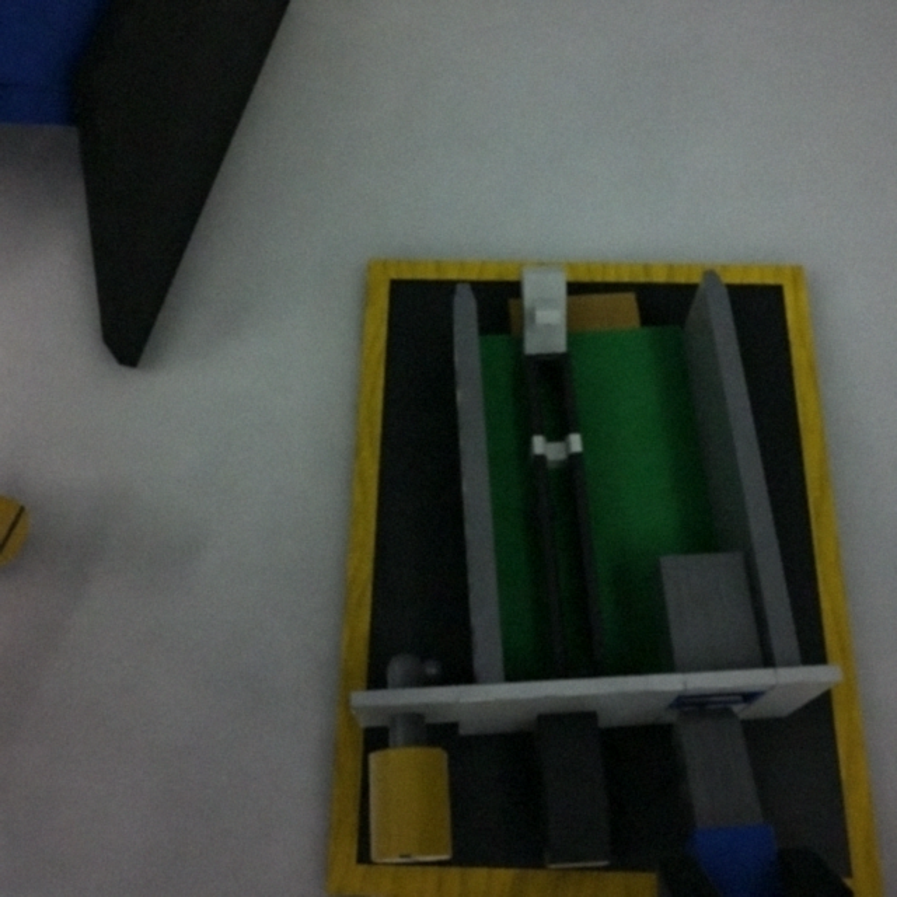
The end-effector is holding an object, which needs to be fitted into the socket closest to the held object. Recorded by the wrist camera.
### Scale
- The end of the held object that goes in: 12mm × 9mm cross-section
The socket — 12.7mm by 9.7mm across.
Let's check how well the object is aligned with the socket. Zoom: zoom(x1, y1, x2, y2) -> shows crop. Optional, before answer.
zoom(510, 577, 830, 897)
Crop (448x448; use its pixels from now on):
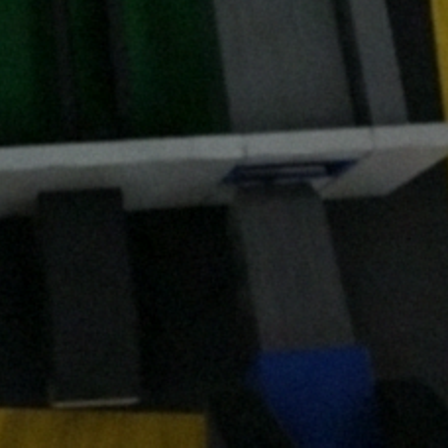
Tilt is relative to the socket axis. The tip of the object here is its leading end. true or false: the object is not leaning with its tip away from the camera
false
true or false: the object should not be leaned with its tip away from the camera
true
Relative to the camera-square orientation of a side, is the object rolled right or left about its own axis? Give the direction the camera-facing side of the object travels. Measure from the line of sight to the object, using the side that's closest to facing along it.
Right
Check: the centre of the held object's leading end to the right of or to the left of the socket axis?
Left
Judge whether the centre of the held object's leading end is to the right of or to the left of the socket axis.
Left
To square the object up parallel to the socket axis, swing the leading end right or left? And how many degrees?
2 degrees right
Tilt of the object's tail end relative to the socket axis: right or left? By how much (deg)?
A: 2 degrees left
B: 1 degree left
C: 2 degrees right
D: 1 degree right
C
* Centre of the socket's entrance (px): [288, 171]
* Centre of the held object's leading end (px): [268, 191]
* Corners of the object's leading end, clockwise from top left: [233, 183], [313, 178], [303, 199], [226, 204]
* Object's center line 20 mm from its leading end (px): [298, 337]
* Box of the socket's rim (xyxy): [233, 161, 346, 181]
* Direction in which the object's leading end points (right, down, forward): [-0.05, -0.81, 0.58]
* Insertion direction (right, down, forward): [-0.05, -0.91, 0.42]
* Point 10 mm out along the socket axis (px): [300, 245]
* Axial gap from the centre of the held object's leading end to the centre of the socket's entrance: 2.4 mm
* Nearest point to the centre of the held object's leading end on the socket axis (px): [291, 188]
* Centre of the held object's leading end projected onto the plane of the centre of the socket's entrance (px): [266, 174]
